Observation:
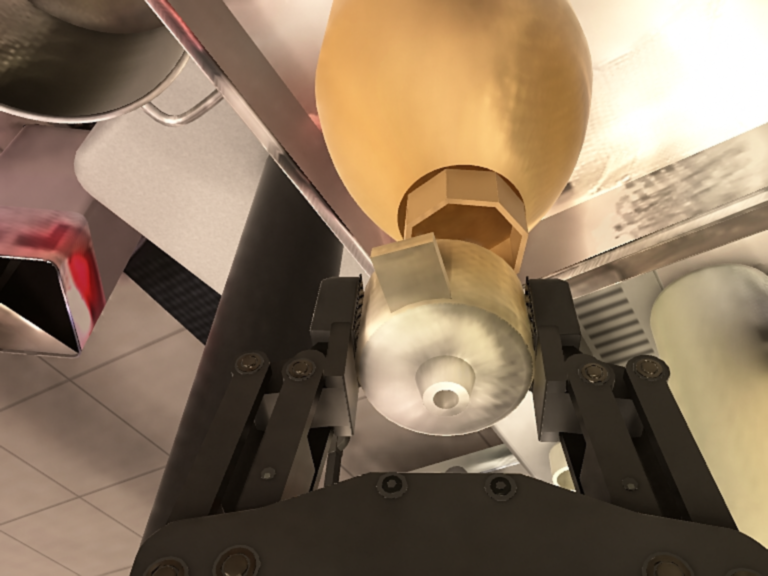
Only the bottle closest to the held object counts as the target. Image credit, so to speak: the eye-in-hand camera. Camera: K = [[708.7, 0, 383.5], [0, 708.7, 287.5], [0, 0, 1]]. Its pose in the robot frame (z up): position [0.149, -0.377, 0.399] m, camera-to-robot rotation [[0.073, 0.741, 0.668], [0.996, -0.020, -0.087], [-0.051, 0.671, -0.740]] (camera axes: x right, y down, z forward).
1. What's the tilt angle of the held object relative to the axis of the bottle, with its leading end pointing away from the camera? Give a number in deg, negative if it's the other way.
8
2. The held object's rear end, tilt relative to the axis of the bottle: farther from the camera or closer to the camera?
Closer
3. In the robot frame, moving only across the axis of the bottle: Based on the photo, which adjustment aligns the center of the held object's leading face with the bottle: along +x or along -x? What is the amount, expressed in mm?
2.0 mm -x
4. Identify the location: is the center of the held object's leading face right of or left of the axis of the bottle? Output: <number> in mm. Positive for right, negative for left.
-5.4
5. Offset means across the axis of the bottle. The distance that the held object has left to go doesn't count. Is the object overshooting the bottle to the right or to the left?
left
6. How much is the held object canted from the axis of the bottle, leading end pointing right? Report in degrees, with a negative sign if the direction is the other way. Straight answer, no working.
-1
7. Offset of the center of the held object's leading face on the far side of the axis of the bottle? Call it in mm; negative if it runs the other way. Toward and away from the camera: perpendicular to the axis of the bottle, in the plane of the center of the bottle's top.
1.9
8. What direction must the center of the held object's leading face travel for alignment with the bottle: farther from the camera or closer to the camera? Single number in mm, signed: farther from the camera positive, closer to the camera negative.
-1.9
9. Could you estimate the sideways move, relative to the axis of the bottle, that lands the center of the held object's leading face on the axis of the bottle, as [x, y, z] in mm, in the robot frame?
[-2.0, 5.3, 0.0]
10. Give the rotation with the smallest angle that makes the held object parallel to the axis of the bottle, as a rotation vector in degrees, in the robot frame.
[1, 8, 0]
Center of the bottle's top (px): x=464, y=249
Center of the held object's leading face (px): x=443, y=306
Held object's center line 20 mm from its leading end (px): x=445, y=364
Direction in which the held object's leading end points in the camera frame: [0.05, -0.57, 0.82]
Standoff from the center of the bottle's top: 18.1 mm
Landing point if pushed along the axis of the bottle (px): x=442, y=256
